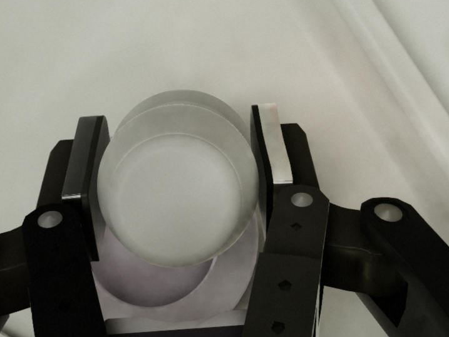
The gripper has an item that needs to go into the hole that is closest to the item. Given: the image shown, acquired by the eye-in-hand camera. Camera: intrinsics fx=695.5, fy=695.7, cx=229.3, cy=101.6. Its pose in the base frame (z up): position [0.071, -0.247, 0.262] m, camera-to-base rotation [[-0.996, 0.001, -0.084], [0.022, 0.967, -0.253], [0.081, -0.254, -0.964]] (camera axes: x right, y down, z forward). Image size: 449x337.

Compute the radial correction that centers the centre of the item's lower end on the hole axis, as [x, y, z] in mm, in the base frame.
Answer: [10.5, 19.9, 0.0]

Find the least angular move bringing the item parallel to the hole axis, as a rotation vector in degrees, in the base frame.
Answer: [16, -2, 0]

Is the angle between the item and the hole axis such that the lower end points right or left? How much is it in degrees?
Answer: 2.0° right

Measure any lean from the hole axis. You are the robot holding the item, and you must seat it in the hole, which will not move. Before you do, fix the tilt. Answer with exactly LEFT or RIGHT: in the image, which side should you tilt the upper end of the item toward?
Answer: RIGHT

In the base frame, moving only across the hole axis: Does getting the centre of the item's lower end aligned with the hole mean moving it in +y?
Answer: yes

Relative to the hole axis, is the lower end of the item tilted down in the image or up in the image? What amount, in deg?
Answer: 16.5° up

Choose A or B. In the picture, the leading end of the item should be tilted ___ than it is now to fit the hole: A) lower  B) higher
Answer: A

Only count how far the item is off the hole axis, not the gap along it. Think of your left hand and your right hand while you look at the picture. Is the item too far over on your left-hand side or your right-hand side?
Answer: It's too far over on the right-hand side.

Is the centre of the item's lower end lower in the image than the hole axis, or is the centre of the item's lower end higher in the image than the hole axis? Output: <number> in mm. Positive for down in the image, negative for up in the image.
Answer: -20.1

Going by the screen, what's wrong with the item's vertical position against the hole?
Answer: It's high

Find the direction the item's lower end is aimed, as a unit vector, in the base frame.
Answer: [-0.04, -0.28, -0.96]

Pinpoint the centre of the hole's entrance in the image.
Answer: (149, 235)

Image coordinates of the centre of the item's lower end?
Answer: (182, 163)

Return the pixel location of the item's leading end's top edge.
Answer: (183, 89)

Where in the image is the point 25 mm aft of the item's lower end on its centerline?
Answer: (180, 174)

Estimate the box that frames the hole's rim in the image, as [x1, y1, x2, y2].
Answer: [78, 165, 220, 309]

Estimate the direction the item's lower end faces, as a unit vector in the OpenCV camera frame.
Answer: [-0.04, -0.03, 1.00]

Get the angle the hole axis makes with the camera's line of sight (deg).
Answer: 4.3

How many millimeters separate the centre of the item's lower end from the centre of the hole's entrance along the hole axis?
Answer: Unclear from nearly end-on: about 4 to 28 mm. A side view would settle it.

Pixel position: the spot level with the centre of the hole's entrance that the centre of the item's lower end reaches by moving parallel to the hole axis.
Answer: (181, 174)

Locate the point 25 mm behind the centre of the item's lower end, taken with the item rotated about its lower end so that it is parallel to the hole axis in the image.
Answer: (184, 147)
